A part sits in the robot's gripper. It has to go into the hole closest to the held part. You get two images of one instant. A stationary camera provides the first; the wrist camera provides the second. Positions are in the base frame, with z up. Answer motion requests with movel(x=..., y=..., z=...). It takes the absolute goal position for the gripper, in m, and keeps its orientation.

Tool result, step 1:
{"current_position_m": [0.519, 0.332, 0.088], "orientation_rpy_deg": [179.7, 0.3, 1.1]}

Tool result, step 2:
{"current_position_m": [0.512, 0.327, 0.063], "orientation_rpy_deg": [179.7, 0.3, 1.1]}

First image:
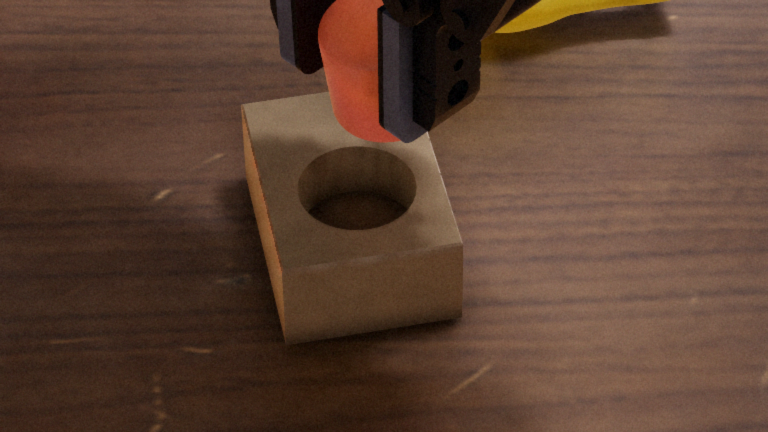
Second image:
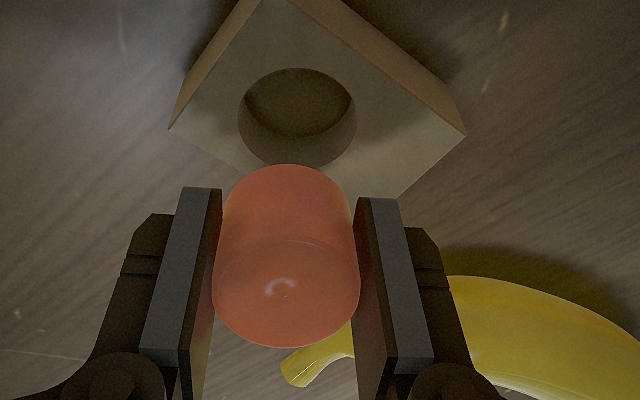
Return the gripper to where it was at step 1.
movel(x=0.519, y=0.332, z=0.088)

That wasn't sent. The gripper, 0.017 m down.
movel(x=0.512, y=0.327, z=0.046)

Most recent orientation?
[179.7, 0.3, 1.1]

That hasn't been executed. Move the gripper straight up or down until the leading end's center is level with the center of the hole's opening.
movel(x=0.512, y=0.327, z=0.040)
